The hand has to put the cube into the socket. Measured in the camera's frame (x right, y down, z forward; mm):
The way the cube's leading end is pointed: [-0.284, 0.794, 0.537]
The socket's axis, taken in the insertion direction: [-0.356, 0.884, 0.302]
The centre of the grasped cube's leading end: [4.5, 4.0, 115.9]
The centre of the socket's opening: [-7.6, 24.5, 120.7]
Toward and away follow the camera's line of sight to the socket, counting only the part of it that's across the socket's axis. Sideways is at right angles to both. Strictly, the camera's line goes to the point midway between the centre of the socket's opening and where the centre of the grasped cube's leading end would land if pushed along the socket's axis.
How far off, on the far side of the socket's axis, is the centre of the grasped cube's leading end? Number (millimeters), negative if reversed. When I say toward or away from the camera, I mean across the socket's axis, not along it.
+2.7

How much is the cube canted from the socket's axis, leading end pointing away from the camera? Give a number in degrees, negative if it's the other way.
+15

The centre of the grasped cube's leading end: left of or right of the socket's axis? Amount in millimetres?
3.5 mm right

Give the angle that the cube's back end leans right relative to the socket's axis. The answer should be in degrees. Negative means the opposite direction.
-1
